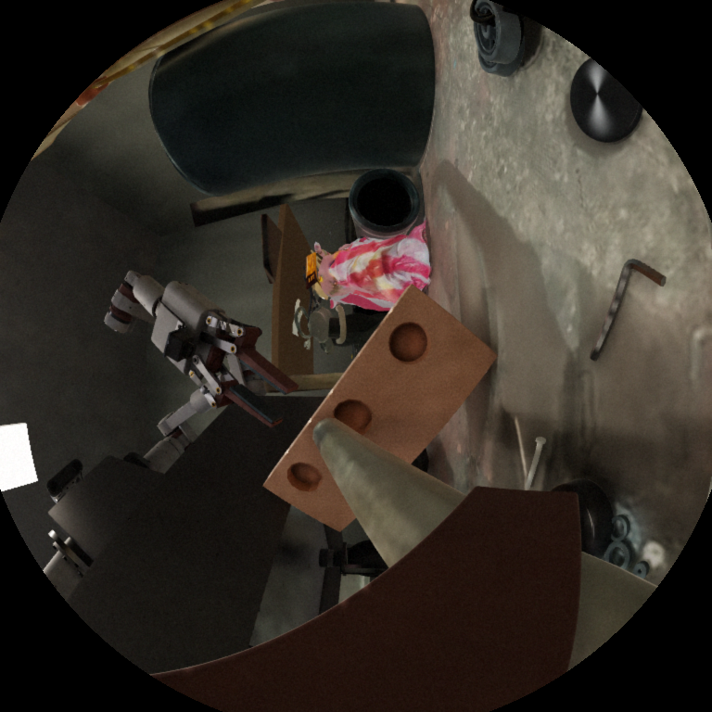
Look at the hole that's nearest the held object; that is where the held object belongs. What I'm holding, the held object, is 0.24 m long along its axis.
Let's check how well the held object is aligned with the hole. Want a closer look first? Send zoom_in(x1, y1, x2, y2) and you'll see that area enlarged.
zoom_in(250, 350, 410, 510)
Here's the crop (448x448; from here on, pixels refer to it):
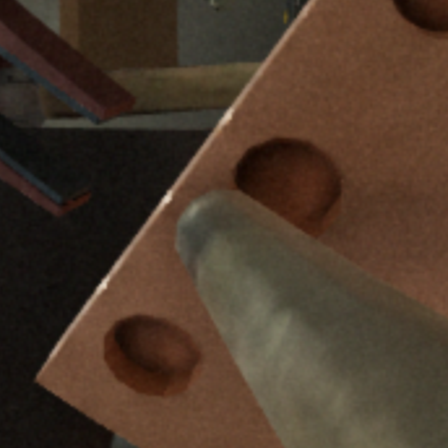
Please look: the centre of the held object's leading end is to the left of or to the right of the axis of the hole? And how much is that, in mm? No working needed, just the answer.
14.4 mm left
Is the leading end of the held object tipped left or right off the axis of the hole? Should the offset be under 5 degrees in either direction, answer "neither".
Left
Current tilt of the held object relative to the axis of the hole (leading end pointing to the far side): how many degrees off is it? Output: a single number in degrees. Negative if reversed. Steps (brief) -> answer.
Leading end at (222, 234)
50 mm back along its center line: (262, 285)
If it were straight, that would be at (190, 327)
The difference has a component of 51.6 px to the near side
At about 3.74 px/mm, that's 51.6 / 3.74 = 13.8 mm
Its rear end leans asin(13.8 / 50) = 16° that way, so its leading end points to the far side
Final answer: 16
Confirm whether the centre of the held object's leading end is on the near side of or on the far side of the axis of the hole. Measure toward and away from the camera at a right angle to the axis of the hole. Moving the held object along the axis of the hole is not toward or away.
Far side
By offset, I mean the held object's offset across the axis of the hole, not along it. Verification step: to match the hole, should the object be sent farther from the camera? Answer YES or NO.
NO
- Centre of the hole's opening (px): (286, 192)
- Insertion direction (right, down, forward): [0.05, -0.14, 0.99]
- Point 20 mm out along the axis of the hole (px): (281, 220)
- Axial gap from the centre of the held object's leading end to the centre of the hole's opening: 8.4 mm
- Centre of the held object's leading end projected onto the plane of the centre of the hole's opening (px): (226, 222)
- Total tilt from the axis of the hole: 22 degrees
